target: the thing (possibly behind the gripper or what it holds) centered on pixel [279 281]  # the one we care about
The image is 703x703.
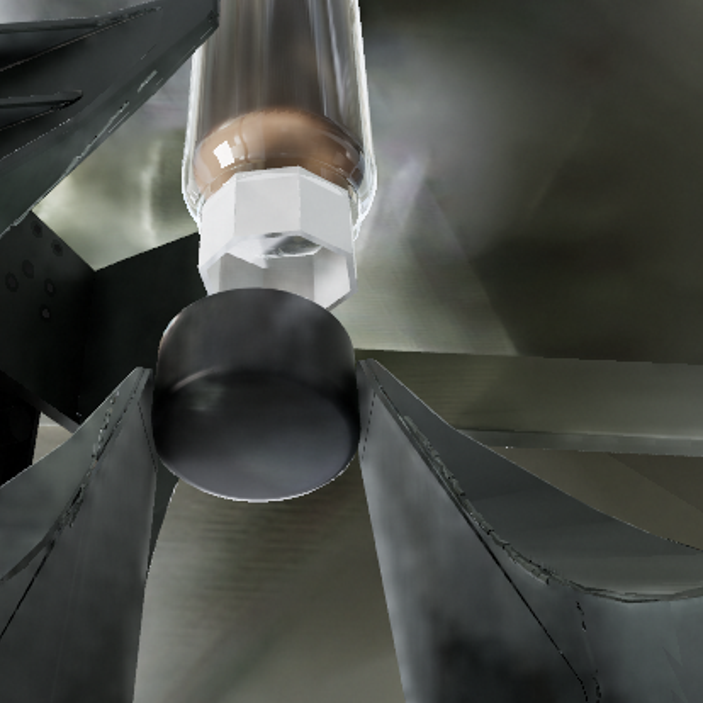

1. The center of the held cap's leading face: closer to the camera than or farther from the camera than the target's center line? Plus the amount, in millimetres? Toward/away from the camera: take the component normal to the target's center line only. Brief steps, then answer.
Leading end at [256, 359], target at [279, 281]
Gap along the axis ≈ 13.4 mm
Pushed straight on, it lands at [256, 300]
Its miss has a component of 19.6 px farther from the camera
Scale that way ≈ 2.92 px/mm
Offset = 19.6 / 2.92 = 6.7 mm
=> farther, 6.7 mm
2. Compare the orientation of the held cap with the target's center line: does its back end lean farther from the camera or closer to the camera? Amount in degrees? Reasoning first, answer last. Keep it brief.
Leading end at [256, 359]
10 mm back along its center line: [255, 400]
If it were straight, that would be at [255, 408]
The difference has a component of 6.4 px closer to the camera
At about 2.57 px/mm, that's 6.4 / 2.57 = 2.5 mm
Its back end leans asin(2.5 / 10) = 14° that way, so its leading end points farther from the camera
=> closer, 14°
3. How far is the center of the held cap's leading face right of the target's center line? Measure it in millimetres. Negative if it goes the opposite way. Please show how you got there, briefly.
Leading end at [256, 359], target at [279, 281]
Gap along the axis ≈ 13.4 mm
Pushed straight on, it lands at [256, 300]
Its miss has a component of 22.8 px left
Scale that way ≈ 5.13 px/mm
Offset = 22.8 / 5.13 = 4.4 mm
=> -4.4
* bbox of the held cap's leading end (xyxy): [158, 285, 354, 424]
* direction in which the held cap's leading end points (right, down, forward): [0.05, -0.61, 0.79]
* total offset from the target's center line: 8.0 mm
